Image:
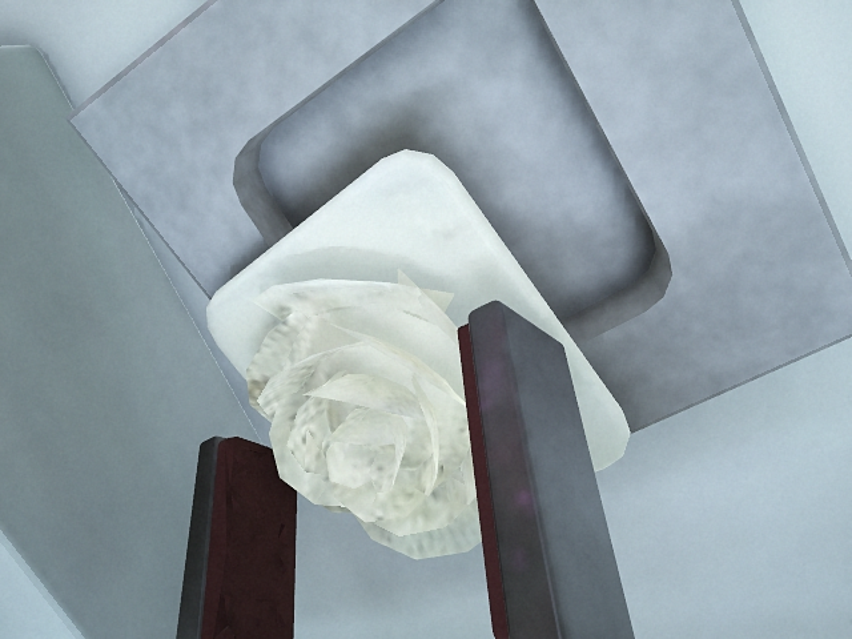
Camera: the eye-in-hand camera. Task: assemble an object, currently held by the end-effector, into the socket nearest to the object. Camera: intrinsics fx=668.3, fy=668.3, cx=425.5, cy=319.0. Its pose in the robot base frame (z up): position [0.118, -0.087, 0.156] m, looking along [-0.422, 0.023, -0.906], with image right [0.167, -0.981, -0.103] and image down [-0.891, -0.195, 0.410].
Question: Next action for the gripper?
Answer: Tilt the object's back end 10 deg right and 9 deg to the near side, pivoting on its leading end. Roll it 4 deg clockwise, as seen from its back end. Move the object 23.5 mm to the near side. Then slide it straight in.

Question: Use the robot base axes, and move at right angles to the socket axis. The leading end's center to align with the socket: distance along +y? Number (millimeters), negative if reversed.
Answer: -2.5

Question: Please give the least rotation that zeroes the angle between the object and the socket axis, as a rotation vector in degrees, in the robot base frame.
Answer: [11, 8, 0]

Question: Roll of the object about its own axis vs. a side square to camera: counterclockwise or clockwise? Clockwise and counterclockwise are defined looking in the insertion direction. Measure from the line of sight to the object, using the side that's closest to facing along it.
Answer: clockwise

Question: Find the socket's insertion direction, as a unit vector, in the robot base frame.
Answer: [0.00, 0.00, -1.00]

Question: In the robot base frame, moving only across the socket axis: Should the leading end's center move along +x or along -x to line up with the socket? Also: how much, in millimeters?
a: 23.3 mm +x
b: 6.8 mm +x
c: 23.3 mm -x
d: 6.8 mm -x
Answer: a

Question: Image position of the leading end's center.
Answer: (401, 370)

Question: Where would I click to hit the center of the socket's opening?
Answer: (444, 230)

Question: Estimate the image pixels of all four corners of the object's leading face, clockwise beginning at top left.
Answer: (188, 307), (425, 126), (650, 444), (386, 535)

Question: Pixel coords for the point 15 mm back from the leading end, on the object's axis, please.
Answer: (371, 420)

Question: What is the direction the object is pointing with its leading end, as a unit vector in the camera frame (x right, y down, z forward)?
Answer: [0.31, -0.48, 0.82]

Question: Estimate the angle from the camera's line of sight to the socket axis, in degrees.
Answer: 17

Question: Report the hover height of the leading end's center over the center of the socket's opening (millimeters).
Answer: 13.7

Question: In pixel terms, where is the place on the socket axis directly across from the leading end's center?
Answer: (438, 254)

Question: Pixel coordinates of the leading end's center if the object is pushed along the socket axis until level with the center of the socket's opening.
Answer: (411, 338)
